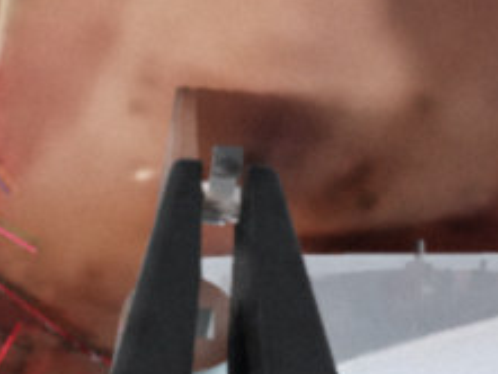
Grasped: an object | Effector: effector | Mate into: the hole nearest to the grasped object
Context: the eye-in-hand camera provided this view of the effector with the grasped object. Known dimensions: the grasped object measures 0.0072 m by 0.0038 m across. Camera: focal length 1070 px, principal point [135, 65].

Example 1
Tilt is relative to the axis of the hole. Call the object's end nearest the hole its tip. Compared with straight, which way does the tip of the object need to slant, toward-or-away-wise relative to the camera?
Toward the camera

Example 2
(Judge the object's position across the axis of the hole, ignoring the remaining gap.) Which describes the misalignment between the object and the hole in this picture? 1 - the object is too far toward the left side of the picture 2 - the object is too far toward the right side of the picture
2

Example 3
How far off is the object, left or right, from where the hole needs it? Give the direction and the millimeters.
1.0 mm right

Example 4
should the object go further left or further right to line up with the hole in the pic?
further left
